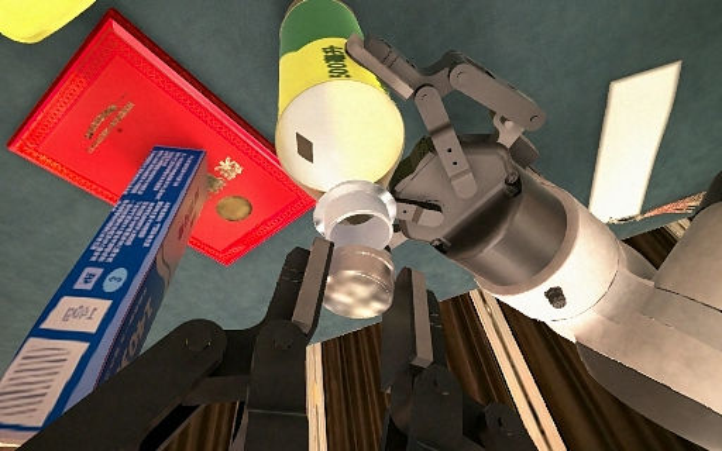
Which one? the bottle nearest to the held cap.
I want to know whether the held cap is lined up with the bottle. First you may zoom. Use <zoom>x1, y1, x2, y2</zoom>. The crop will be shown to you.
<zoom>260, 180, 420, 340</zoom>
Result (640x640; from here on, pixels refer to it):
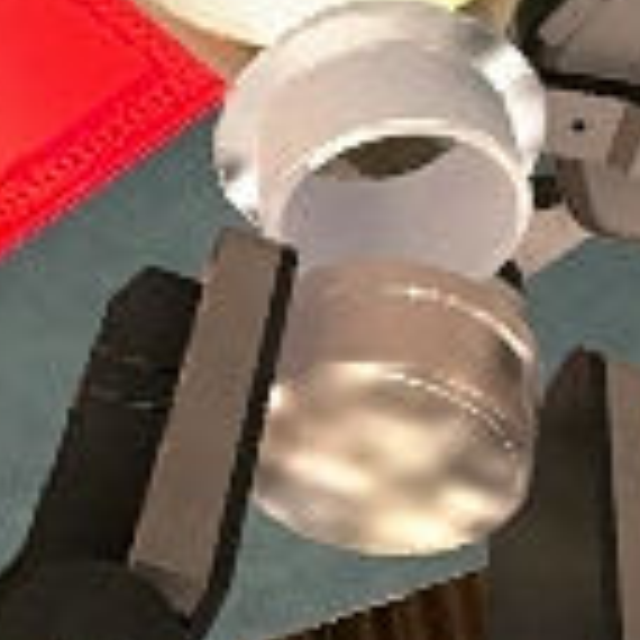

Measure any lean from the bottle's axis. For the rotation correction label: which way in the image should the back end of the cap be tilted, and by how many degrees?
Right, 12.6°

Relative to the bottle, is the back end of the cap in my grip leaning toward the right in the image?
No

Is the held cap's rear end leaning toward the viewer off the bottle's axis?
Yes

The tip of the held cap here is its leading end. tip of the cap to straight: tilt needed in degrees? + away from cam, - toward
-3.8°

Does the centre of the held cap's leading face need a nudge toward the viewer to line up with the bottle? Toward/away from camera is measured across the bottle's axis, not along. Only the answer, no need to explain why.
Yes

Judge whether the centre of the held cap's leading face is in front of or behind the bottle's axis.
Behind

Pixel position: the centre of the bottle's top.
[399, 225]

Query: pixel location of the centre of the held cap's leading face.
[392, 363]

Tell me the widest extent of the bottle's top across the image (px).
274 px

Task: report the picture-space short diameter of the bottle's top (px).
191 px

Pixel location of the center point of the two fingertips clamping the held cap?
[397, 415]

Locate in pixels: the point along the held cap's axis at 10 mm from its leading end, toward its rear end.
[381, 449]

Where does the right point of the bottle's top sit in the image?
[534, 200]

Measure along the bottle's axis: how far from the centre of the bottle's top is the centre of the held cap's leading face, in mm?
5.4 mm

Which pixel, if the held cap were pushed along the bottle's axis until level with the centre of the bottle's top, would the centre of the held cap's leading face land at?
[384, 319]

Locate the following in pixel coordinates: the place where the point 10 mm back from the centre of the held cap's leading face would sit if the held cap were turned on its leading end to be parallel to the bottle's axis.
[406, 451]

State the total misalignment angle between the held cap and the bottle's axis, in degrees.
13.2 degrees
